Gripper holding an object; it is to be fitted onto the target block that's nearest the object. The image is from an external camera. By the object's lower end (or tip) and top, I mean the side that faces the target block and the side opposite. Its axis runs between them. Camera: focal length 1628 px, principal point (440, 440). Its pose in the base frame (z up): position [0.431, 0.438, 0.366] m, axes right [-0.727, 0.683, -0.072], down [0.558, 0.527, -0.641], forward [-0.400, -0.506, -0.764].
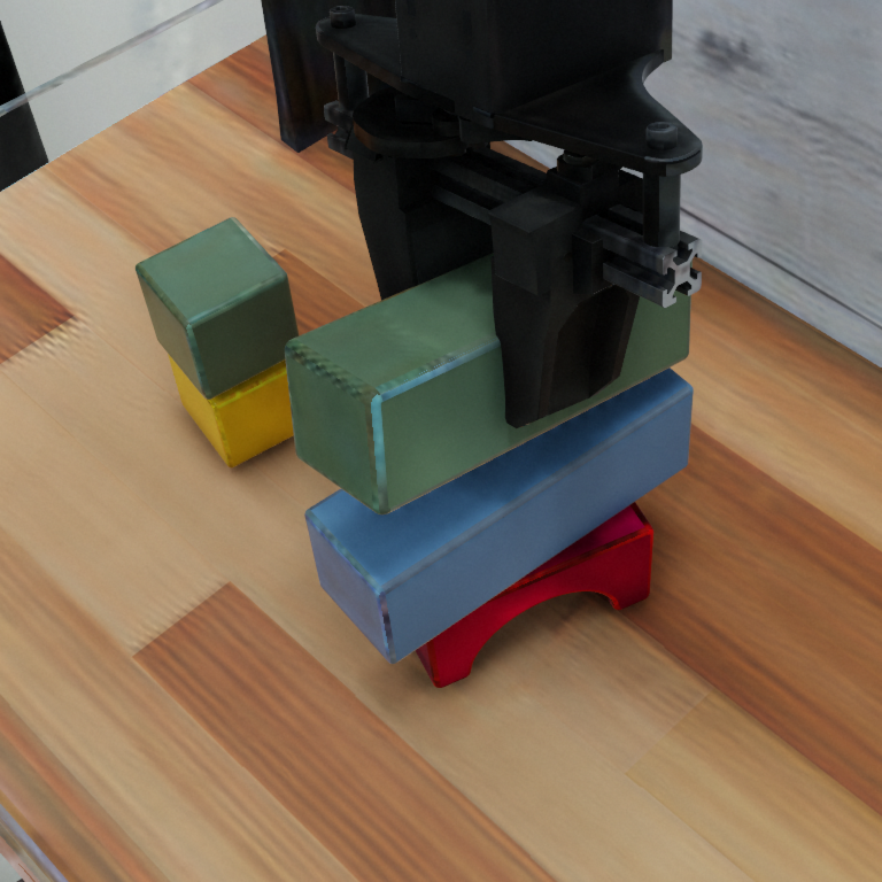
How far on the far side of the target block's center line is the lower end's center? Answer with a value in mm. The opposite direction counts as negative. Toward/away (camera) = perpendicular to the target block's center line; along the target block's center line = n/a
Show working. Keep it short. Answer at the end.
Lower end at (499, 408), target block at (501, 447)
Gap along the axis ≈ 13.5 mm
Pushed straight on, it lands at (502, 448)
Its miss has a component of 1.3 px to the near side
Scale that way ≈ 3.46 px/mm
Offset = 1.3 / 3.46 = 0.4 mm
Answer: -0.4

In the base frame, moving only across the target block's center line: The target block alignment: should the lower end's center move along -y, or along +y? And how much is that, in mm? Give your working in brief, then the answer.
Move right ≈ -0.2 mm, along [-0.75, 0.66, 0.00]
Move to the far side ≈ 0.4 mm, along [-0.66, -0.75, 0.00]
y: -0.2 × 0.66 + 0.4 × -0.75 = -0.4 mm
Answer: -y, 0.4 mm

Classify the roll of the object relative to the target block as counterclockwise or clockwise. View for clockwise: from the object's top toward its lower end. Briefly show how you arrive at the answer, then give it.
Across its lower end, its midline runs from (336, 490) to (644, 336)
Matched to the target block, that would run from (331, 486) to (649, 338)
So it's rolled about 2° counterclockwise
Answer: Counterclockwise

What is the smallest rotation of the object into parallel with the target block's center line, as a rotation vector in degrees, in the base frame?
[-12, 12, 0]

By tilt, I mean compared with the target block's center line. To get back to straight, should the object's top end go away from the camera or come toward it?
Toward

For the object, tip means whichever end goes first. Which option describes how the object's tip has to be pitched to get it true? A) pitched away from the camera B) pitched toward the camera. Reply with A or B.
A

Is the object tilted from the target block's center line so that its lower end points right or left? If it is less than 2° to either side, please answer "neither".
neither
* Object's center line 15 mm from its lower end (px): (496, 348)
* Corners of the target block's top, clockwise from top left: (300, 511), (607, 315), (694, 385), (381, 597)
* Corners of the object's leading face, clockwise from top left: (293, 460), (598, 313), (692, 360), (380, 522)
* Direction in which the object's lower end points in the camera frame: [0.06, 0.83, 0.55]
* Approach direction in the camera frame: [0.07, 0.64, 0.76]
